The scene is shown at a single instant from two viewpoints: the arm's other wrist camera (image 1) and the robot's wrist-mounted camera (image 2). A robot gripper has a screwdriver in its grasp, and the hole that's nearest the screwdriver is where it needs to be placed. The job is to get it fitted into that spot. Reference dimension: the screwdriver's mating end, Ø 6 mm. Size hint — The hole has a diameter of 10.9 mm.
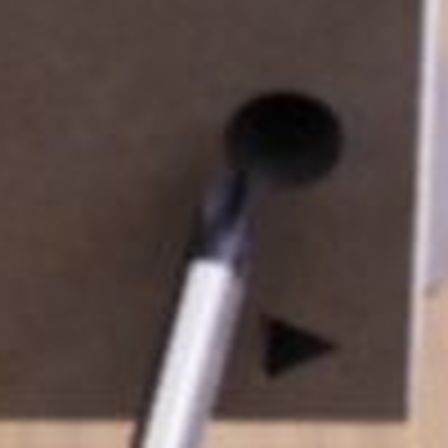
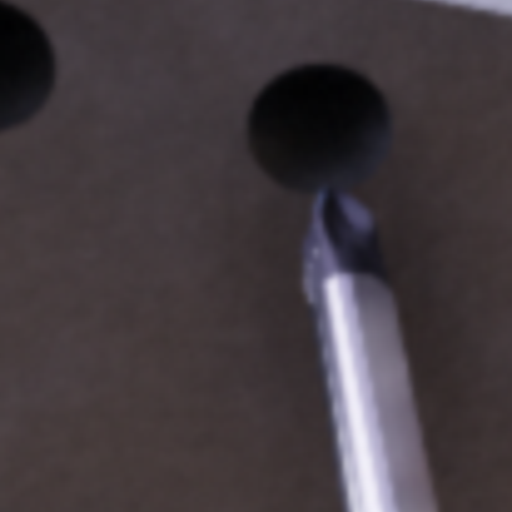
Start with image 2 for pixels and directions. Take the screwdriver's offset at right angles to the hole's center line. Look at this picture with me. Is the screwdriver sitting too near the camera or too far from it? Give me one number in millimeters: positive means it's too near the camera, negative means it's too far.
-4 mm
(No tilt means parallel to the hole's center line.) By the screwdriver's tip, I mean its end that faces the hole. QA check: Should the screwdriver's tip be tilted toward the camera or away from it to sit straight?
The tip should be tilted 6° away from the camera.
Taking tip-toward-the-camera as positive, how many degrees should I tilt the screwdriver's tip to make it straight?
-6 degrees
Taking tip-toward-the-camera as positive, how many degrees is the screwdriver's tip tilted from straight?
6 degrees
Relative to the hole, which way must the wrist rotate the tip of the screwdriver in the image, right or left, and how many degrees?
Right, 2 degrees
